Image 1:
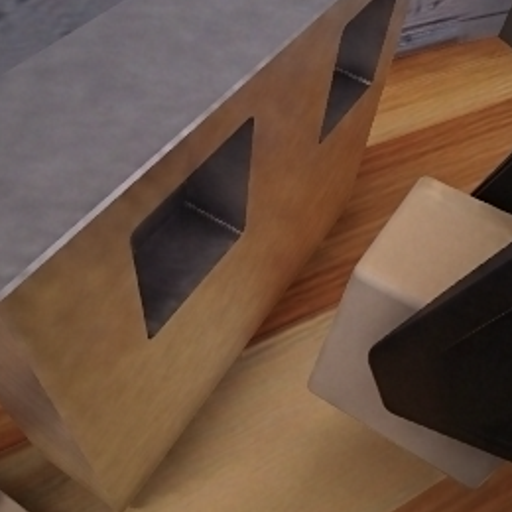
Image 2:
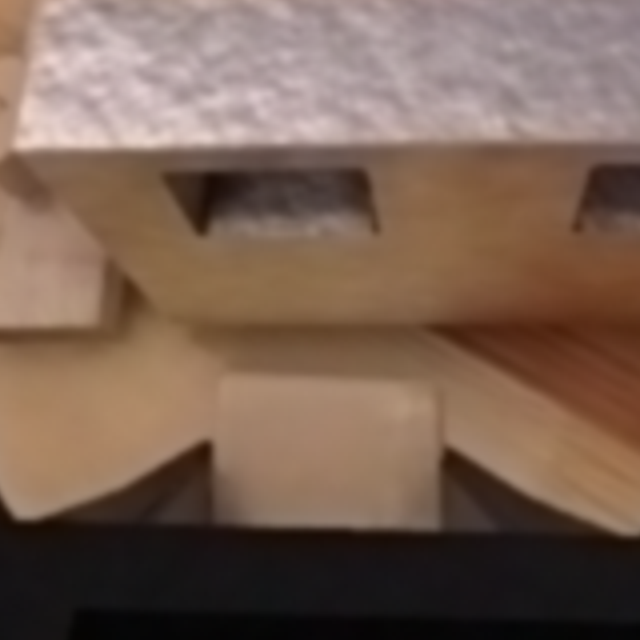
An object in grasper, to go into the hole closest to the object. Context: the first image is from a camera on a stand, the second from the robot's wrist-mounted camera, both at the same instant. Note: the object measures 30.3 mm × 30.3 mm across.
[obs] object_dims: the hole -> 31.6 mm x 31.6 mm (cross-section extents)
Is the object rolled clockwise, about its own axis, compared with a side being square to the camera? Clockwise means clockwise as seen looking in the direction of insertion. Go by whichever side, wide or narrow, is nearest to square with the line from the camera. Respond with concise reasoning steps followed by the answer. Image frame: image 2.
Across its leading end, its midline runs from [217, 391] to [424, 400]
Square to the camera, that would run from [217, 393] to [426, 398]
So it's rolled about 6° clockwise
Final answer: yes
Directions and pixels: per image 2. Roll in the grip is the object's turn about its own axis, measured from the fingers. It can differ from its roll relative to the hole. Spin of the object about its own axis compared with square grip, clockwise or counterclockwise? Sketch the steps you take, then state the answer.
Across its leading end, its midline runs from [217, 391] to [424, 400]
Square in the fingers, that would run from [217, 393] to [426, 398]
So it's rolled about 6° clockwise
Final answer: clockwise
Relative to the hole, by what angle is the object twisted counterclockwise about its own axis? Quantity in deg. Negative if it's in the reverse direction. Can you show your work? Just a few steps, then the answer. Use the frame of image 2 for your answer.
Across its leading end, its midline runs from [217, 391] to [424, 400]
Matched to the hole, that would run from [219, 395] to [426, 396]
So it's rolled about 12° clockwise
Final answer: -12
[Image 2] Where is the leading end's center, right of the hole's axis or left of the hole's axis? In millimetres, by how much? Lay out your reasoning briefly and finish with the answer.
Leading end at [322, 396], hole at [276, 205]
Gap along the axis ≈ 27.9 mm
Pushed straight in, it lands at [326, 205]
Its miss has a component of 50.0 px right
Scale that way ≈ 6.24 px/mm
Offset = 50.0 / 6.24 = 8.0 mm
Final answer: right, 8.0 mm
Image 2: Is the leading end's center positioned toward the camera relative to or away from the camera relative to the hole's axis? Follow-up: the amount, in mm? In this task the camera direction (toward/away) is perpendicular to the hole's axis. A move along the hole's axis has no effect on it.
toward, 0.4 mm
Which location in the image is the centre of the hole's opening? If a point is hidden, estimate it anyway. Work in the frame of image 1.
[199, 232]
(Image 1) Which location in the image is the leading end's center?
[362, 280]
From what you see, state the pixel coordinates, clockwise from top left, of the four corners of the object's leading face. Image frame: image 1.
[423, 169], [368, 290], [301, 391], [353, 265]
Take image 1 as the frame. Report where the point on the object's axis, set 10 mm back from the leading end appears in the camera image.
[417, 309]
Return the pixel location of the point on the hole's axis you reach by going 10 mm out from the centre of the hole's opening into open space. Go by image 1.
[248, 259]
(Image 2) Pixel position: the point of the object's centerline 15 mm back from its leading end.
[318, 516]
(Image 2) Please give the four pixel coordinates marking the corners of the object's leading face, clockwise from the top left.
[219, 368], [445, 379], [407, 418], [215, 410]
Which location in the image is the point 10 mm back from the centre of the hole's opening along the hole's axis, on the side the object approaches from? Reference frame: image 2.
[272, 269]
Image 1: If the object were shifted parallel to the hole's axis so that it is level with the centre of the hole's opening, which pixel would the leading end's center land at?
[225, 206]
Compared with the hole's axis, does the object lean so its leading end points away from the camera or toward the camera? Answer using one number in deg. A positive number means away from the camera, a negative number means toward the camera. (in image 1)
1
